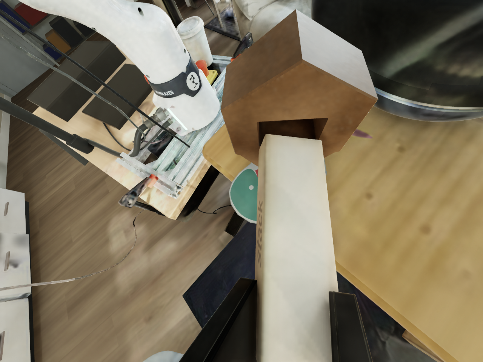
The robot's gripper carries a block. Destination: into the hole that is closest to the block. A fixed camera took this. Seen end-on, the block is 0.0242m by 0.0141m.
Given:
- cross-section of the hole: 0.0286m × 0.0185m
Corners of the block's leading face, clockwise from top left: [265, 133], [322, 139], [306, 155], [258, 150]

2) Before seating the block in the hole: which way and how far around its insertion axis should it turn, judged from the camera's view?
counterclockwise 14°
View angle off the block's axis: 59°
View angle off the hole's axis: 53°
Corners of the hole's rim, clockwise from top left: [256, 121], [328, 117], [316, 144], [258, 146]
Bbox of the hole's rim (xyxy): [256, 117, 328, 146]

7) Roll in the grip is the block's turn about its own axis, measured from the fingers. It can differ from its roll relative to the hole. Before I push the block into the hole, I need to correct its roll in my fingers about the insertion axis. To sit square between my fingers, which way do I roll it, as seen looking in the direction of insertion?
Counterclockwise

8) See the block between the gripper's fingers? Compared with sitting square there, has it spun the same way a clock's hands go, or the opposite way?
It has spun the same way as a clock's hands, by 33°.
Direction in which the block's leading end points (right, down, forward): [0.06, -0.94, 0.33]
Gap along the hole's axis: 5.8 mm

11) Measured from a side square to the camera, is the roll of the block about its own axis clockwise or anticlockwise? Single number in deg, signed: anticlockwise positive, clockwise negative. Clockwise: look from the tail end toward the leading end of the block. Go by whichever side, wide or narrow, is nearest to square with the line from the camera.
-22

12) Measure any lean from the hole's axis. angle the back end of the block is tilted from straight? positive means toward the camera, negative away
-3°

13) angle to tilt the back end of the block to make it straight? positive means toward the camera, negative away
+3°
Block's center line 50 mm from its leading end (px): [292, 269]
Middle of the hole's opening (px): [288, 134]
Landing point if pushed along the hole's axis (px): [287, 134]
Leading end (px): [288, 145]

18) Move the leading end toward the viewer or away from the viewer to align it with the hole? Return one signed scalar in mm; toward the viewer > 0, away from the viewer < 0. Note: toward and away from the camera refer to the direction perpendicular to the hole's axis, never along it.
0.3

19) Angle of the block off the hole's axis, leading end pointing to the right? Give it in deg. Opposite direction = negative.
1
